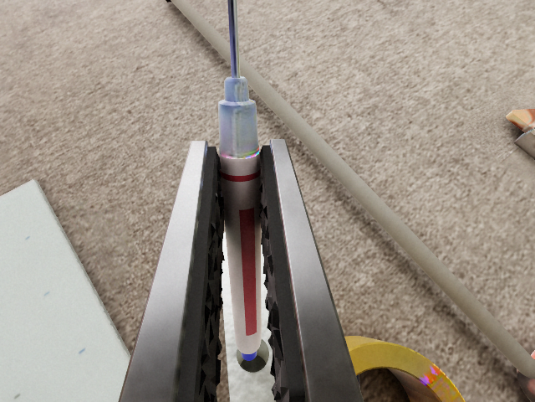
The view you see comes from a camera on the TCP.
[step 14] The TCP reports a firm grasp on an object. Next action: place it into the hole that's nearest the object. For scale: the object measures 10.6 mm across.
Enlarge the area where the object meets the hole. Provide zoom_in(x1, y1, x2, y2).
zoom_in(190, 282, 310, 402)
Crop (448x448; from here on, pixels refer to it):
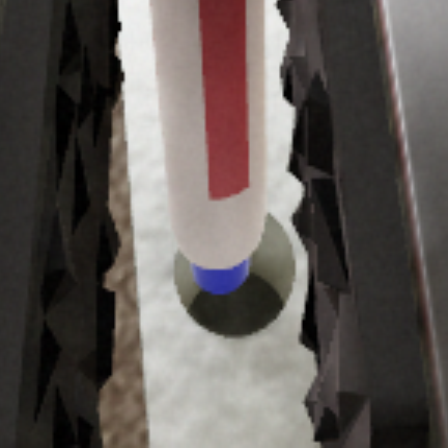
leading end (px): (220, 268)
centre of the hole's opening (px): (234, 267)
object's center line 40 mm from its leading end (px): (209, 27)
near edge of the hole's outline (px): (238, 338)
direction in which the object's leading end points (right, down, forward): [-0.01, 0.86, 0.51]
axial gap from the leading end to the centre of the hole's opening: 1.1 mm
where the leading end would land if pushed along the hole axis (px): (221, 271)
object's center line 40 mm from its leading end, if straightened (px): (211, 124)
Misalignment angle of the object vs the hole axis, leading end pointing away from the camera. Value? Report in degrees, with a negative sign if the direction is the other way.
-14
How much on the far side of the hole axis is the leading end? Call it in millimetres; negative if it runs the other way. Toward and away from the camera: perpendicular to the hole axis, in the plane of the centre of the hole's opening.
-0.3
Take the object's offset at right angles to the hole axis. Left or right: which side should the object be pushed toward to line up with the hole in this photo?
right
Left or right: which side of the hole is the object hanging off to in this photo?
left
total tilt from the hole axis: 14 deg
